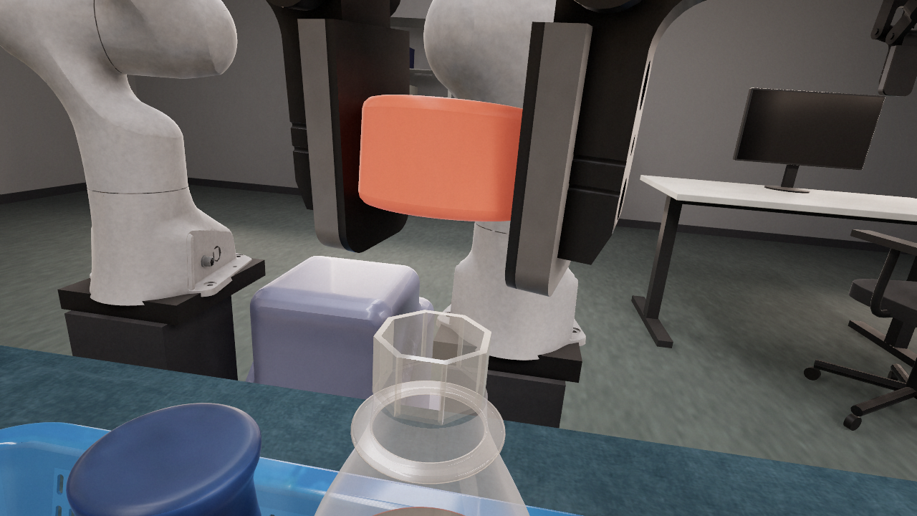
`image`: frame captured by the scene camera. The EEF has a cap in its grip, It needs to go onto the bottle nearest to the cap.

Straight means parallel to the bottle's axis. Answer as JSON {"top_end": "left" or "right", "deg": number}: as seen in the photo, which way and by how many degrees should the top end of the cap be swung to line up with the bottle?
{"top_end": "left", "deg": 2}
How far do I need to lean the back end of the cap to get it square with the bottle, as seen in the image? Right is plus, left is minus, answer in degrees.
-2°
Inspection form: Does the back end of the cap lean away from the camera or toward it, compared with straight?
The back end leans 4° away from the camera.
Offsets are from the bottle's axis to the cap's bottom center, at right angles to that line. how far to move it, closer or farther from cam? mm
farther, 7.2 mm
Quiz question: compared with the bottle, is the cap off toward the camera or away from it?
Toward it
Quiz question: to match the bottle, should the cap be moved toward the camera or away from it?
Away from it
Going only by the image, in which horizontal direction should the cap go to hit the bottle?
Leftward
